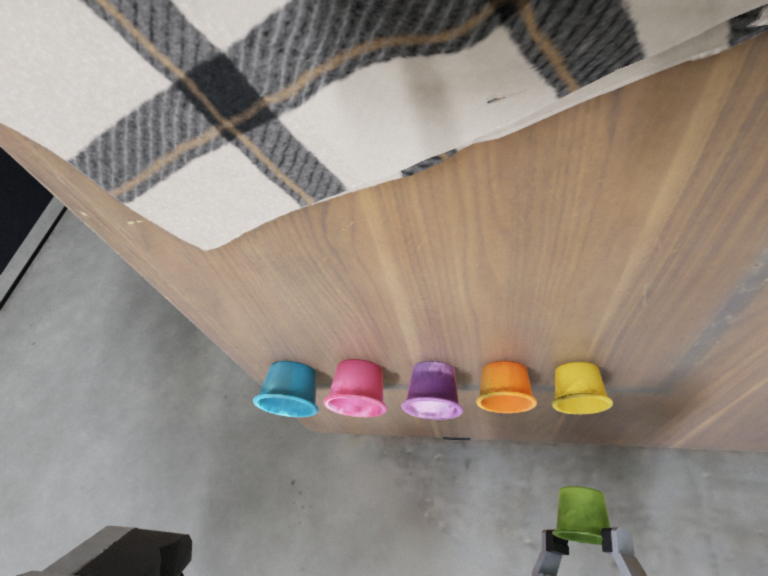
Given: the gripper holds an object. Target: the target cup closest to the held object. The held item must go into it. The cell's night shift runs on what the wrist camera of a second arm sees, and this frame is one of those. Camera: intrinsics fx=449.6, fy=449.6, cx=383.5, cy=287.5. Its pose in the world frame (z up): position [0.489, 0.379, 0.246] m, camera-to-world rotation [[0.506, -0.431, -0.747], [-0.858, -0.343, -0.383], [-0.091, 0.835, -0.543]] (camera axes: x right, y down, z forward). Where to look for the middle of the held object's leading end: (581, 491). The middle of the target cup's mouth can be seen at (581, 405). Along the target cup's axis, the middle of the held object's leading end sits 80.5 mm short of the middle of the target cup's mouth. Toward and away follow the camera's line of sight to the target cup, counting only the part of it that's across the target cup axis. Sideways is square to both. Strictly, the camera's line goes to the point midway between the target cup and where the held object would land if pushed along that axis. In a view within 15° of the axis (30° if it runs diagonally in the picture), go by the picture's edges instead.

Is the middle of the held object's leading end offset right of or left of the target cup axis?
left

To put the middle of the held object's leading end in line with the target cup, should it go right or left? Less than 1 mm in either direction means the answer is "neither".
right

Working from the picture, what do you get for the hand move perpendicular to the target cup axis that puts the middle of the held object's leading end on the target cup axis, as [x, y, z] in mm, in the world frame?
[2.9, -14.5, 0.0]

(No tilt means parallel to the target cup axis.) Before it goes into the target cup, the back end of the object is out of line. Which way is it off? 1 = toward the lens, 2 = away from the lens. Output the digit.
1

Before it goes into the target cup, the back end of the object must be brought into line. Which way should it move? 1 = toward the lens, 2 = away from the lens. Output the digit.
2

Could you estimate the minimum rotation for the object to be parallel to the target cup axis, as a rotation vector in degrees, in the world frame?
[5, 1, 0]

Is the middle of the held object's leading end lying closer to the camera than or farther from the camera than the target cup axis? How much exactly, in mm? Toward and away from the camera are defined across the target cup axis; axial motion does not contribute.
Hard to tell from this view: probably between 14.0 mm closer and 2.0 mm closer. I'd look again from closer, or from another side.

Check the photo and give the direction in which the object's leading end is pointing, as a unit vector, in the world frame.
[0.02, -0.09, -1.00]

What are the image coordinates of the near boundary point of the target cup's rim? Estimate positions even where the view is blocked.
(580, 397)

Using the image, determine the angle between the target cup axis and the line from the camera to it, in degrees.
71.1°

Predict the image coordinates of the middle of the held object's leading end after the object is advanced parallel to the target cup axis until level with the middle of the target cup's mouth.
(569, 402)

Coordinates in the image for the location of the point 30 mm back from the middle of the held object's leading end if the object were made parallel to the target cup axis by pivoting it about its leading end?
(586, 529)
